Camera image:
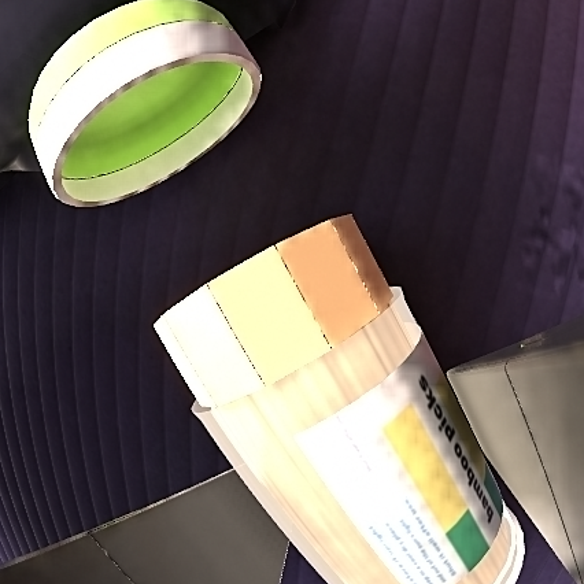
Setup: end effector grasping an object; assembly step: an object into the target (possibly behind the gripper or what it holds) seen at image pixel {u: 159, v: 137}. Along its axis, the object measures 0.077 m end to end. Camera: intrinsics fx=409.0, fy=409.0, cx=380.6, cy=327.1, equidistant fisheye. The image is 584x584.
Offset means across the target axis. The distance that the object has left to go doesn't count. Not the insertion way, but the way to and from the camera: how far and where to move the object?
1.7 mm farther from the camera
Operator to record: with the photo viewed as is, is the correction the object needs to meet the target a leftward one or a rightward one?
Leftward
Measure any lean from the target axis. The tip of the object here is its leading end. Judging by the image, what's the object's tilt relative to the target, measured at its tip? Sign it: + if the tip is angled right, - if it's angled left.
3°
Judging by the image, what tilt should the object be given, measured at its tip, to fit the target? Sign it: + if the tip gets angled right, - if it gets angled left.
-3°
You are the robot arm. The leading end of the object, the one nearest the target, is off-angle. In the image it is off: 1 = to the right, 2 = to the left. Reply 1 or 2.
1
